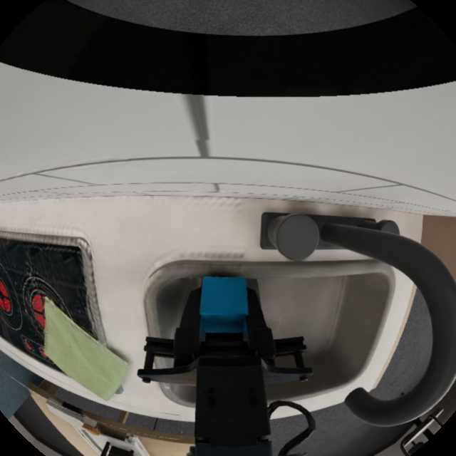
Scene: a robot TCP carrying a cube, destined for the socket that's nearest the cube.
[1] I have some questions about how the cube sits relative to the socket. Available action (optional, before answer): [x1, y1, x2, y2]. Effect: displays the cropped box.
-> [180, 260, 280, 360]
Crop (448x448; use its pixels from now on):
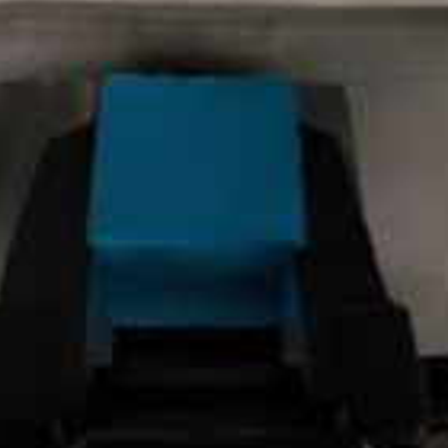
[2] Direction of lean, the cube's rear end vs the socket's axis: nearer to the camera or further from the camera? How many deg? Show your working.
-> If it were straight, the cube would be seen about 33° from end-on
It's seen about 28° from end-on
Its rear end leans 33 - 28 = 5° nearer to the camera, so its leading end points further from the camera
So: 5° nearer
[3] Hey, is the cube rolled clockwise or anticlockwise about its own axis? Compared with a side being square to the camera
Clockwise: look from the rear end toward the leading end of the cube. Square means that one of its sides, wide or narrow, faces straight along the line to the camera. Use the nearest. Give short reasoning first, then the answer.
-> Across its leading end, its midline runs from [103, 244] to [281, 250]
Square to the camera, that would run from [104, 239] to [281, 255]
So it's rolled about 4° anticlockwise
So: Anticlockwise
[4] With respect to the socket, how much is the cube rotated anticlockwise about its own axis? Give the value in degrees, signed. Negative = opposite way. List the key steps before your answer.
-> Across its leading end, its midline runs from [103, 244] to [281, 250]
Matched to the socket, that would run from [103, 243] to [281, 251]
So it's rolled about 1° anticlockwise
So: 1
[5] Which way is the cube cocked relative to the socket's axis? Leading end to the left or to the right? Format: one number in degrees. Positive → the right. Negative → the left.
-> 0
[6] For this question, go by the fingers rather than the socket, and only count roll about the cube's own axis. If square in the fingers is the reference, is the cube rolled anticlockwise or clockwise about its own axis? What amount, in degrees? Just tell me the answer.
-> 2° clockwise
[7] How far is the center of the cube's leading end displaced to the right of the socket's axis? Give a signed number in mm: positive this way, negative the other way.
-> -6.9
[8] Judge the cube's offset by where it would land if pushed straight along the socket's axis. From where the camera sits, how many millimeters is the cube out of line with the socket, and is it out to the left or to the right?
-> 6.9 mm, to the left
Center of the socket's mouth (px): [229, 270]
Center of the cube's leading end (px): [192, 248]
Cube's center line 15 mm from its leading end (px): [196, 205]
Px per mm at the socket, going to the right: 5.7
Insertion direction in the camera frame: [-0.08, 0.85, 0.53]
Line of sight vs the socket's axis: 32°
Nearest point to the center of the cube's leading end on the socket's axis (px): [233, 251]
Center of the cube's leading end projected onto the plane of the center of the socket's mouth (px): [190, 267]
